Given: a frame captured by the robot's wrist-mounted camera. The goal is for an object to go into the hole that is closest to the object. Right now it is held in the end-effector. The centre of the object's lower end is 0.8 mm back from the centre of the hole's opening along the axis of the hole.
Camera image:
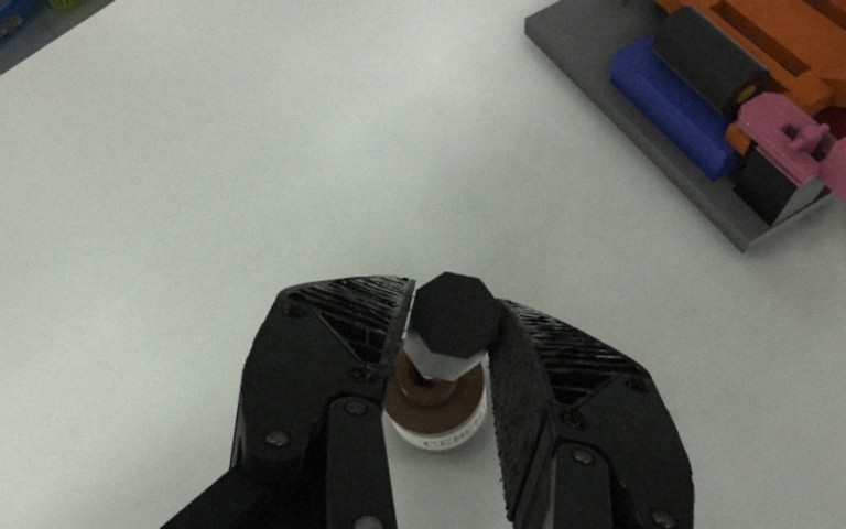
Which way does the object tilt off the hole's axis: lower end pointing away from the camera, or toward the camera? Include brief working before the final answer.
Lower end at (427, 374)
50 mm back along its center line: (446, 335)
If it were straight, that would be at (409, 317)
The difference has a component of 26.6 px toward the camera
At about 3.27 px/mm, that's 26.6 / 3.27 = 8.1 mm
Its top leans asin(8.1 / 50) = 9° that way, so its lower end points away from the camera
Answer: away

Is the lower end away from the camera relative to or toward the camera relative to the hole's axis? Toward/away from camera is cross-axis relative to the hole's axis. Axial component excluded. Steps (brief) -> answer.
Lower end at (427, 374), hole at (426, 367)
Gap along the axis ≈ 0.8 mm
Pushed straight in, it lands at (428, 374)
Its miss has a component of 7.1 px toward the camera
Scale that way ≈ 2.7 px/mm
Offset = 7.1 / 2.7 = 2.6 mm
Answer: toward

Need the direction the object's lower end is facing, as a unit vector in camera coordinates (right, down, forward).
[-0.10, 0.37, 0.92]

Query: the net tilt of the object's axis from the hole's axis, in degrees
13°
